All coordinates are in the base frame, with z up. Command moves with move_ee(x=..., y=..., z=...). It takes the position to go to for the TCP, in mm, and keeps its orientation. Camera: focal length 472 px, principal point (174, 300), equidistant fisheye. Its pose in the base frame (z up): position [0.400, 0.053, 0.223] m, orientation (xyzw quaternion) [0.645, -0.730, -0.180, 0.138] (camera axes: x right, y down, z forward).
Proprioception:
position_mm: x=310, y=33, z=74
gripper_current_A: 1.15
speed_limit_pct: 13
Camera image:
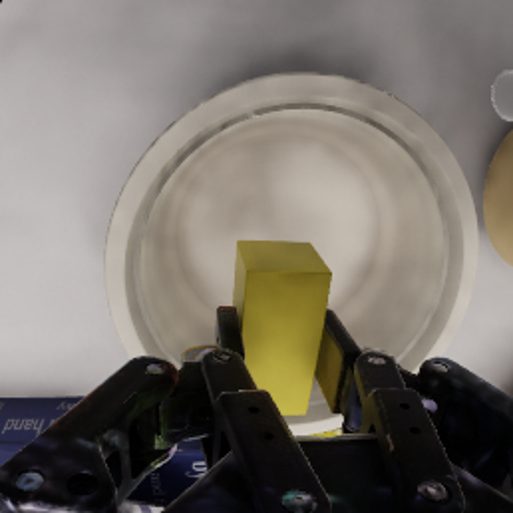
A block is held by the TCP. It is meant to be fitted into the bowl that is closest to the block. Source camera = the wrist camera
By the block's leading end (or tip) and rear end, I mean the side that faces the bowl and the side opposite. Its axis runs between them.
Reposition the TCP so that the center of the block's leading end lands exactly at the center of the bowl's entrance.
move_ee(x=320, y=17, z=73)

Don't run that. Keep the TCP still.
move_ee(x=310, y=33, z=74)
